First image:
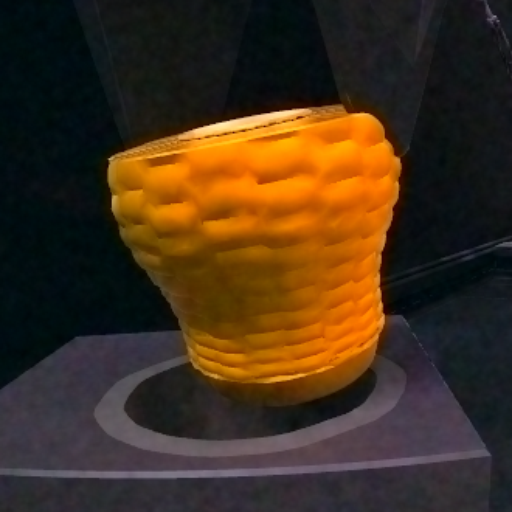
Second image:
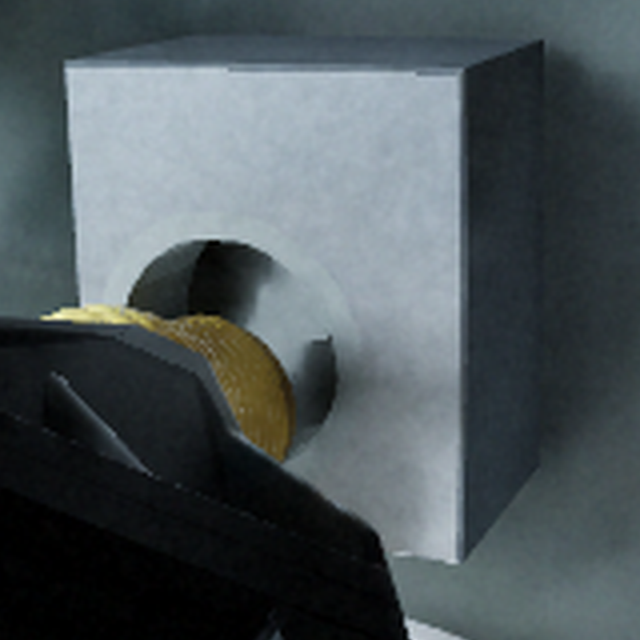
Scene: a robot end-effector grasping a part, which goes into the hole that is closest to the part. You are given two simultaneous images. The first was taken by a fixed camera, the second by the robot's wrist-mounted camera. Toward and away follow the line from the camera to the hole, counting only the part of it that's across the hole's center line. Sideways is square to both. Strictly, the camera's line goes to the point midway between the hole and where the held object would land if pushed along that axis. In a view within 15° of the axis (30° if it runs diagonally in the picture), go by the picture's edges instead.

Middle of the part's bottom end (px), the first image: [292, 362]
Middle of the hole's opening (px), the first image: [249, 385]
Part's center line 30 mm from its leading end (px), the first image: [252, 164]
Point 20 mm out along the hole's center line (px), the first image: [235, 251]
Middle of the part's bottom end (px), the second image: [231, 404]
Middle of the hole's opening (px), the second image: [225, 357]
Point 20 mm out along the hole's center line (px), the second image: [159, 397]
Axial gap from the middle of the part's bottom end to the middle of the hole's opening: 2.6 mm
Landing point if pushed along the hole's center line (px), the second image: [239, 399]
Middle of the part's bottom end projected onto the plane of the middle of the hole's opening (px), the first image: [294, 378]
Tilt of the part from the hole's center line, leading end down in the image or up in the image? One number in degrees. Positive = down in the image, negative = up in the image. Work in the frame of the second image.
11
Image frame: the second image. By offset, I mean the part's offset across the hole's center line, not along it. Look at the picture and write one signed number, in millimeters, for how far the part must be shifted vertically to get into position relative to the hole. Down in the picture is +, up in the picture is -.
-6.6 mm
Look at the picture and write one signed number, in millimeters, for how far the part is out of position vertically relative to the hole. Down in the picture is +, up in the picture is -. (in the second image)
+6.6 mm
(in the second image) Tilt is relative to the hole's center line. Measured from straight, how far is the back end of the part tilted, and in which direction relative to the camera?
6°, away from the camera
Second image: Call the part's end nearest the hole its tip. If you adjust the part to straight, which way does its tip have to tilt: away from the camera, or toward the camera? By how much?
Away from the camera, 6 degrees
